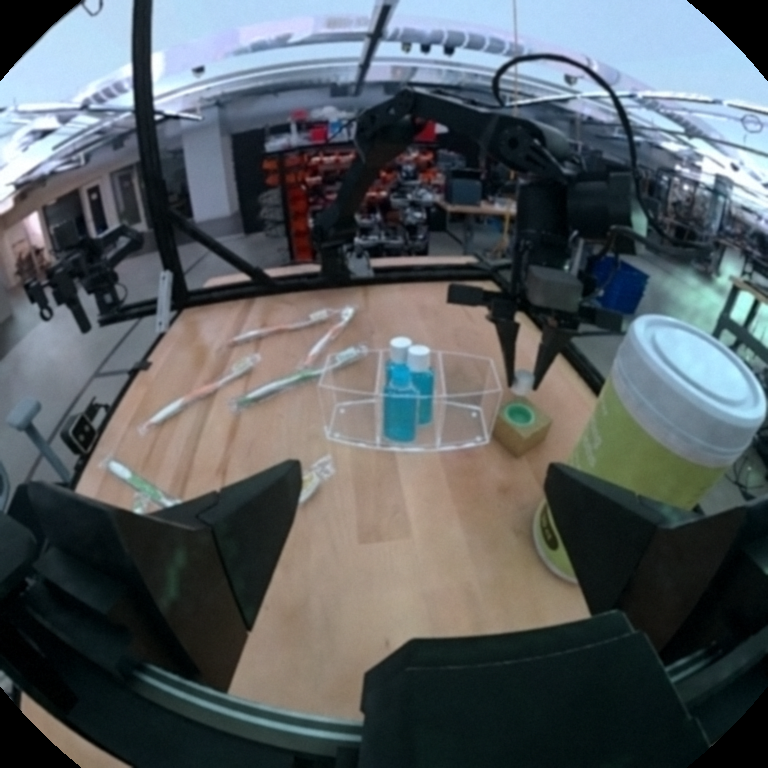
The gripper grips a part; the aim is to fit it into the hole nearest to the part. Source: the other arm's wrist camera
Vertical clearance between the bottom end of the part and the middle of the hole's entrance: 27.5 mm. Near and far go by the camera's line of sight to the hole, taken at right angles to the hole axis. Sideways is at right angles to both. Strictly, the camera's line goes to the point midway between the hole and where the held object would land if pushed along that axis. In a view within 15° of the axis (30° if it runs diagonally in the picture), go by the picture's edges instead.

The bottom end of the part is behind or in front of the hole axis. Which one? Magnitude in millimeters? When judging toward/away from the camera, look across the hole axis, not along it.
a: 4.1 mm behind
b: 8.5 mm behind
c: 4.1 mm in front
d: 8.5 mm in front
b
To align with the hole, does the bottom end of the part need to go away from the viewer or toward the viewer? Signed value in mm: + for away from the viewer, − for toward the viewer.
-8.5
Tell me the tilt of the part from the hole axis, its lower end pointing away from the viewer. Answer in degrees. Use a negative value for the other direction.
0
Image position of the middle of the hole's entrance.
(519, 414)
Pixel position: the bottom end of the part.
(520, 388)
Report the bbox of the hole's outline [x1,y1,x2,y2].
[507, 405, 531, 423]
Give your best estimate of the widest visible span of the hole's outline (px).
25 px
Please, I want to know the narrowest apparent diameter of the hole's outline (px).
17 px
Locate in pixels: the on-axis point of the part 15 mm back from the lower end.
(523, 377)
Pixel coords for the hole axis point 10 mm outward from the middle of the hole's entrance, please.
(521, 407)
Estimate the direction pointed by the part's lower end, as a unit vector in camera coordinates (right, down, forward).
[0.01, 0.77, 0.63]
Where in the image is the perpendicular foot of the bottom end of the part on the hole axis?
(525, 395)
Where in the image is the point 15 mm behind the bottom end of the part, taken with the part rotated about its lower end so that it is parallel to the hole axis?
(523, 377)
